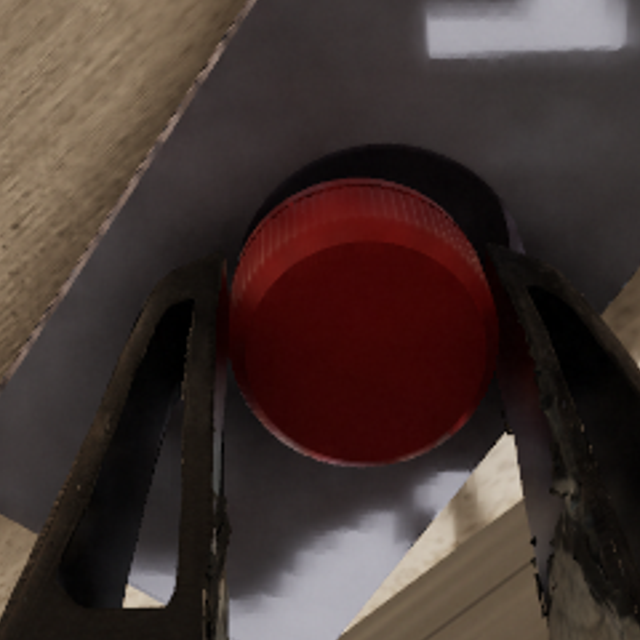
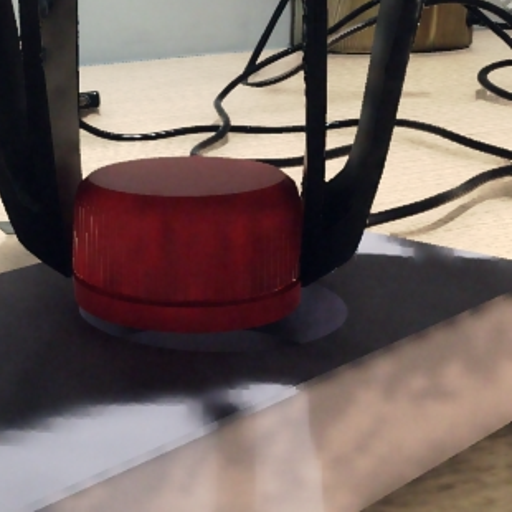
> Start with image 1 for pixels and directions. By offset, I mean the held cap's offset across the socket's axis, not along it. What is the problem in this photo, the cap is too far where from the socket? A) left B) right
A
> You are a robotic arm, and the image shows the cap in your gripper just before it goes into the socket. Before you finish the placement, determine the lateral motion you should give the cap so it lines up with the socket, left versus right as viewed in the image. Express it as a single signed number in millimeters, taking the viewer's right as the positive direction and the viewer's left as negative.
+3 mm
